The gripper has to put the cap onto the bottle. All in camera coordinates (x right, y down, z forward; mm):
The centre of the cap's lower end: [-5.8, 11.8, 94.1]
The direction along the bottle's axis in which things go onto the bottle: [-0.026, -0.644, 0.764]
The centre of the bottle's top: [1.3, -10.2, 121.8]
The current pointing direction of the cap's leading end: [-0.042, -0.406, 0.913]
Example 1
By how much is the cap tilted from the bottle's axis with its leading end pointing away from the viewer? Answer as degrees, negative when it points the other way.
16
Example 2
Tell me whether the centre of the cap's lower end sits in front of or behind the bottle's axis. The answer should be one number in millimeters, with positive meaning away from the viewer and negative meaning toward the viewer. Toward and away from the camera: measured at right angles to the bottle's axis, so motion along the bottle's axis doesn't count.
-1.0
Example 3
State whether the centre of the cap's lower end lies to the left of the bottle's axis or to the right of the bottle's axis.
Left
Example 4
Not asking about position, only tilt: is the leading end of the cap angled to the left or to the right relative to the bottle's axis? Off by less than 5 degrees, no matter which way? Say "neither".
neither
